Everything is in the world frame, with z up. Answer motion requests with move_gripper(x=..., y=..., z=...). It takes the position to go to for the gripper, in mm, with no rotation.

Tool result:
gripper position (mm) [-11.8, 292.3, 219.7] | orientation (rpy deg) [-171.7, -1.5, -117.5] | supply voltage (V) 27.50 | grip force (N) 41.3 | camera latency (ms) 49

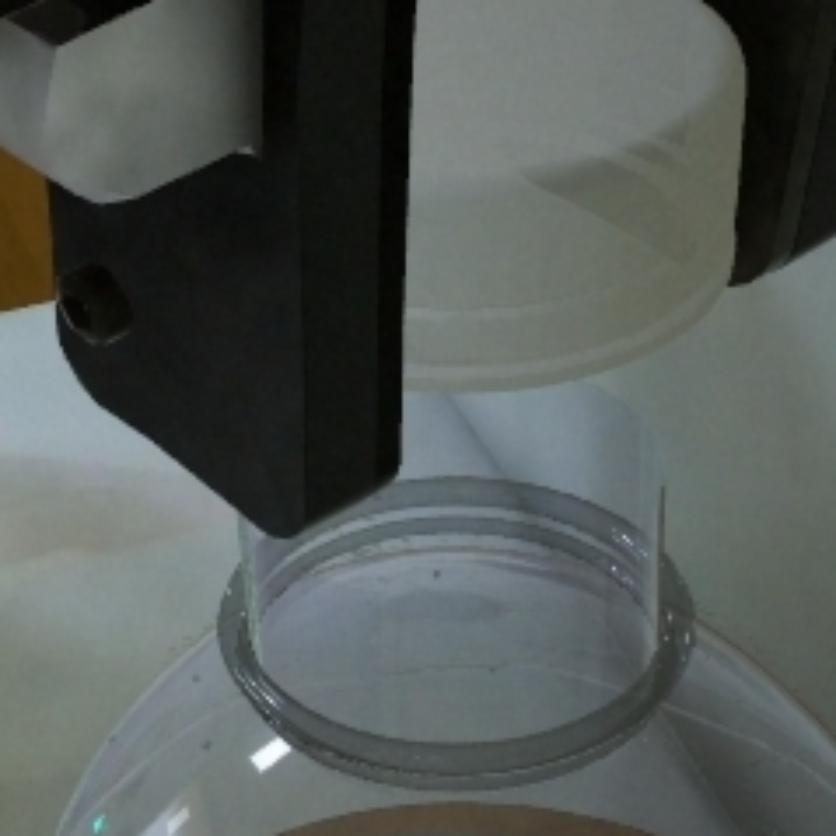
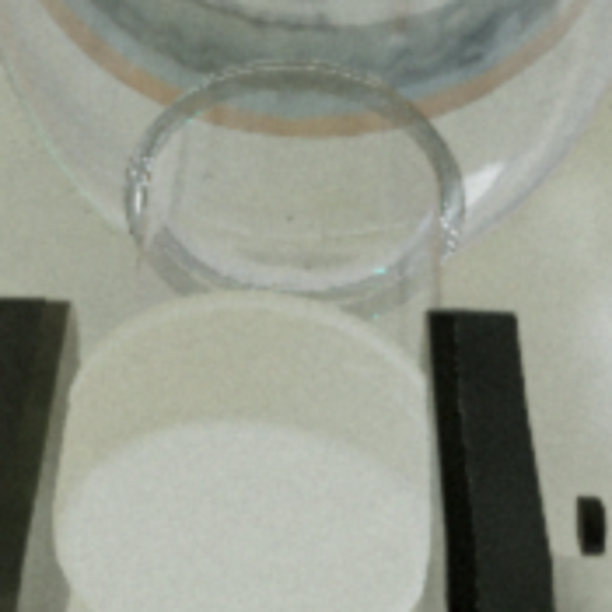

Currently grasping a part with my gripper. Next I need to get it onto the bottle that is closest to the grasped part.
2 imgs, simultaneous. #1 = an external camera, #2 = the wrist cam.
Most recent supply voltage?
27.50 V
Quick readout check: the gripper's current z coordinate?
219.7 mm
